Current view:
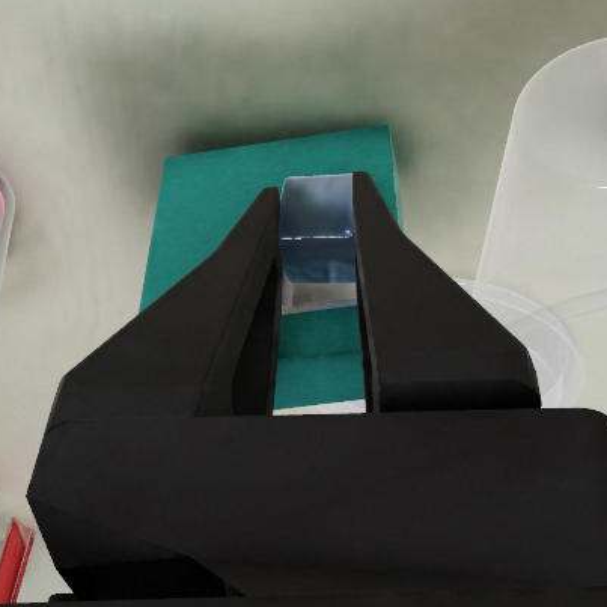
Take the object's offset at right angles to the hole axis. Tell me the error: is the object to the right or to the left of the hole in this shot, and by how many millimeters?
To the right, 2 millimeters
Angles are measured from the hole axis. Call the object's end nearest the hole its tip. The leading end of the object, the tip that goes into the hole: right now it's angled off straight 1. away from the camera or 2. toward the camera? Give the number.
1
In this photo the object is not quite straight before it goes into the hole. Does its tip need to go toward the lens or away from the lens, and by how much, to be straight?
Toward the lens, 5°
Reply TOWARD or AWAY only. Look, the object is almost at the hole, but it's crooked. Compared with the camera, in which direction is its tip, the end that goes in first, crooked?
AWAY
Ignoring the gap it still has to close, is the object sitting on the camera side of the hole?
Yes
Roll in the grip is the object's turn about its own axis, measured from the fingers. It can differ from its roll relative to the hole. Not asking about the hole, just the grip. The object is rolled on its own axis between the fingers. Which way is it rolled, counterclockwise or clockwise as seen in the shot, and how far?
Clockwise, 6°
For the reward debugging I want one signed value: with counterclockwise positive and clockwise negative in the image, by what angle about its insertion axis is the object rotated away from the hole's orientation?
-8°
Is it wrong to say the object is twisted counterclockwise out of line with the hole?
Yes
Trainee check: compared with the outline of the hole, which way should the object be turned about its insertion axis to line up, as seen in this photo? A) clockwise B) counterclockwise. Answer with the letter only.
B
